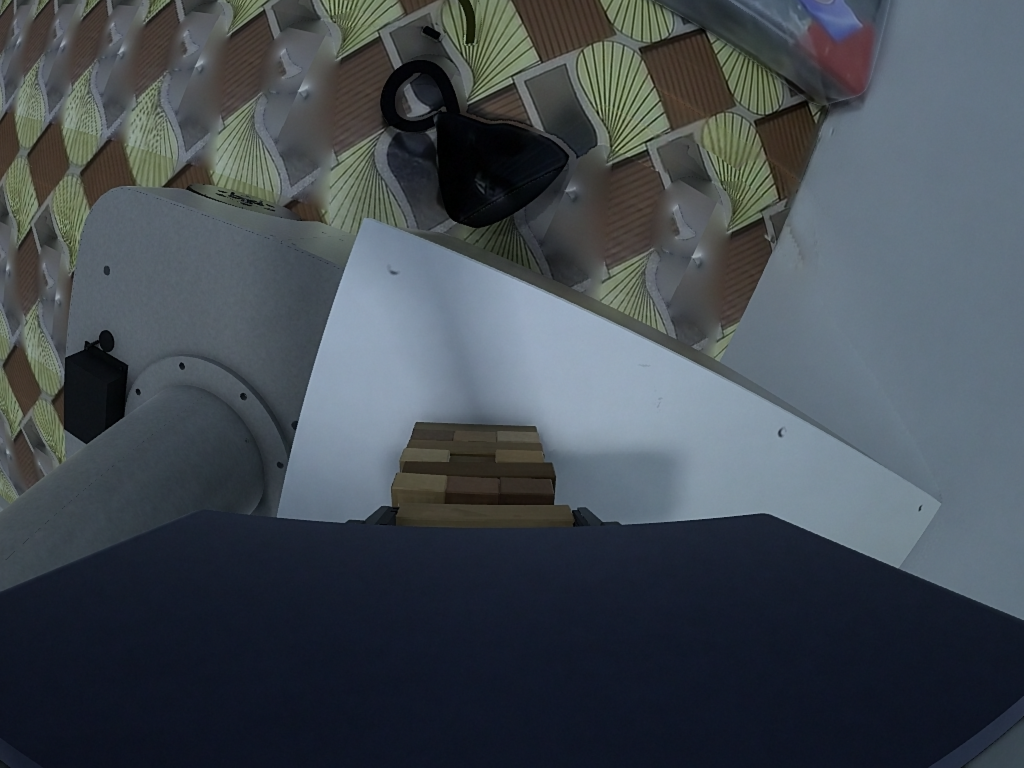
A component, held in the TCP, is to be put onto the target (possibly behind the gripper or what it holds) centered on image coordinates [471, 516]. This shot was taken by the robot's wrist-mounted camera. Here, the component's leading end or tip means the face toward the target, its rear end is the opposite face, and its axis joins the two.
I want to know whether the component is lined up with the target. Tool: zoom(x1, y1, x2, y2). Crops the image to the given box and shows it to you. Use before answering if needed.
zoom(330, 430, 580, 680)
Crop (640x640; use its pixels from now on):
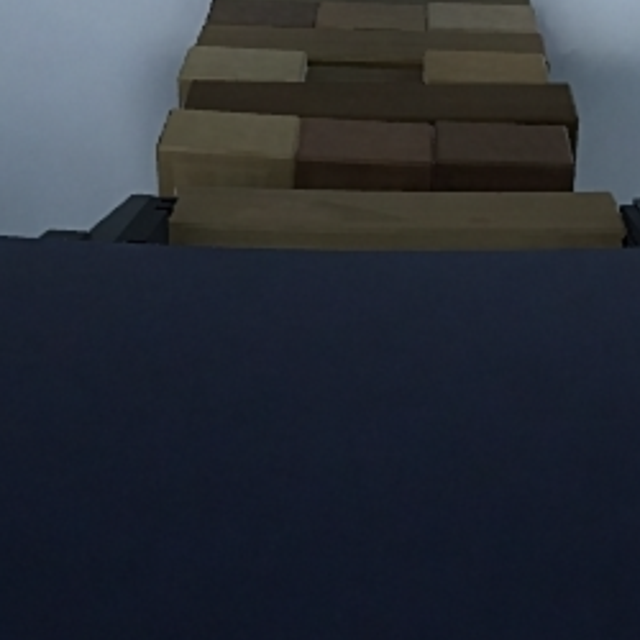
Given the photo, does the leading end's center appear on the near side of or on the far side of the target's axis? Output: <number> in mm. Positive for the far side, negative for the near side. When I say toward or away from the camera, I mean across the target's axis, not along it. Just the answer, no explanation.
+1
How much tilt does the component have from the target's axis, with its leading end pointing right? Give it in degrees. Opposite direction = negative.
0
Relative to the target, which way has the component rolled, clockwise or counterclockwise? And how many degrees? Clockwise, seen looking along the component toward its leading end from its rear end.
1° counterclockwise
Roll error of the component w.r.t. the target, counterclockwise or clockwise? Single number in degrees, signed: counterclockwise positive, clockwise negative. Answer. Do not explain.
+1
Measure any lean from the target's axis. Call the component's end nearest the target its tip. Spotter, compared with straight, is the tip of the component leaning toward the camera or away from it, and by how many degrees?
Away from the camera, 7°
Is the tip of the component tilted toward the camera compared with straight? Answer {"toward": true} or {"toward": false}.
{"toward": false}
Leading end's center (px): (393, 253)
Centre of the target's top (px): (362, 220)
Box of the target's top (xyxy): [291, 156, 435, 279]
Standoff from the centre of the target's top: 8 mm
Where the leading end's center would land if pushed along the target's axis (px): (394, 225)
